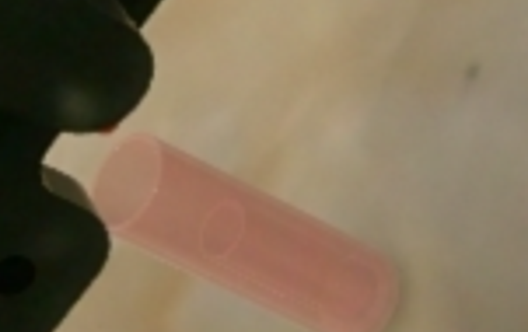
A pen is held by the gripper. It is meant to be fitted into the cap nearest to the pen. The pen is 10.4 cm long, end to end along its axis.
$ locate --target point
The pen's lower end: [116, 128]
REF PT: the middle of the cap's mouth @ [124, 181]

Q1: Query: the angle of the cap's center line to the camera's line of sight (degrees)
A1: 55.2°

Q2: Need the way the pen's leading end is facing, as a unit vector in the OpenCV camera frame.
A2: [0.78, 0.39, 0.49]

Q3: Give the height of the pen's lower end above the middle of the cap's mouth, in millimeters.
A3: 3.4 mm

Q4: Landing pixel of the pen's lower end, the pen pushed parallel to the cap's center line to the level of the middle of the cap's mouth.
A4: [138, 139]

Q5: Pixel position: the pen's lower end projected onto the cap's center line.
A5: [102, 170]

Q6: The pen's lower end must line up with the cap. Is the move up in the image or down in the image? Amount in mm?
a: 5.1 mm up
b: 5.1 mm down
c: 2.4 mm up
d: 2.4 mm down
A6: b

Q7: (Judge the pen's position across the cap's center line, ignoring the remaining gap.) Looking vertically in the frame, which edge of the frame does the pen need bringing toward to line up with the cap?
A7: The bottom edge

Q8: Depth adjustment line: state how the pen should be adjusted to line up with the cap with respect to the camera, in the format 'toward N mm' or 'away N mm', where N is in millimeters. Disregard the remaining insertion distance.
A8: toward 1.4 mm

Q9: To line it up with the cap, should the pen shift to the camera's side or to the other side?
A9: the camera's side
